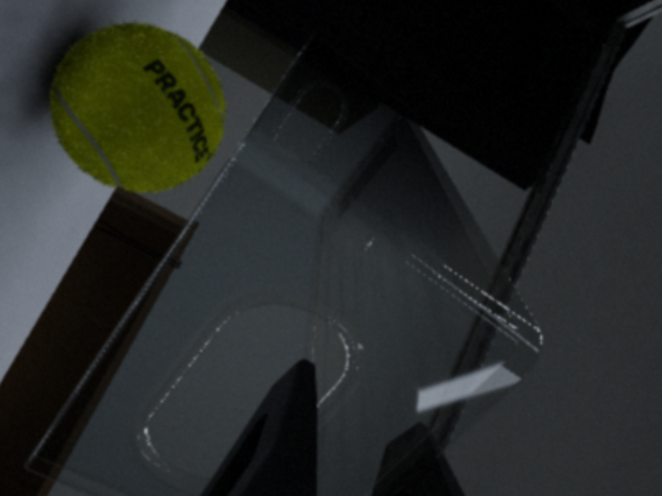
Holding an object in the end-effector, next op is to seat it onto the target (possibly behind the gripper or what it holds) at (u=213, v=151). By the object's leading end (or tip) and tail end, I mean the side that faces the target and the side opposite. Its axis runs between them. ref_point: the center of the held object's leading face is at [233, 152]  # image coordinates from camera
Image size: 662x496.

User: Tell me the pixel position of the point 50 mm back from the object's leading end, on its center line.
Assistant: [331, 218]
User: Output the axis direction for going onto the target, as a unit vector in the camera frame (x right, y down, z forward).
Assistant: [-0.86, -0.48, -0.19]
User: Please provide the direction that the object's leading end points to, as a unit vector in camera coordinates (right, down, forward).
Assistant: [-0.81, -0.55, -0.20]
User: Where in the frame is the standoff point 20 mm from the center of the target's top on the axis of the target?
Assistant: [255, 175]
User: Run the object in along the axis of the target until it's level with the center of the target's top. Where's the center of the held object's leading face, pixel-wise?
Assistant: [217, 143]
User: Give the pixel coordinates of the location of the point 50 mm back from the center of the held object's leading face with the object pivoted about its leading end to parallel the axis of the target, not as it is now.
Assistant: [336, 210]
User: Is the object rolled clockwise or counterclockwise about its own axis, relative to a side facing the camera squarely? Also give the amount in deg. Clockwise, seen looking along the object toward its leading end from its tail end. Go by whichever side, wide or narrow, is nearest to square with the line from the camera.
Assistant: Counterclockwise, 19.7 degrees
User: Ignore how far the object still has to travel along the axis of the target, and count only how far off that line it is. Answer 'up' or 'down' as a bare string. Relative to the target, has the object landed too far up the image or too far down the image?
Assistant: up
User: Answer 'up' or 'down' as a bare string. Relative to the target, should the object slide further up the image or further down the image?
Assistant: down
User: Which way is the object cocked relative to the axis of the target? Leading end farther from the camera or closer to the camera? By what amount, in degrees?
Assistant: Closer, 0.7 degrees
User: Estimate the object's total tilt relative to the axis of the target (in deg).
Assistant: 4.8 degrees
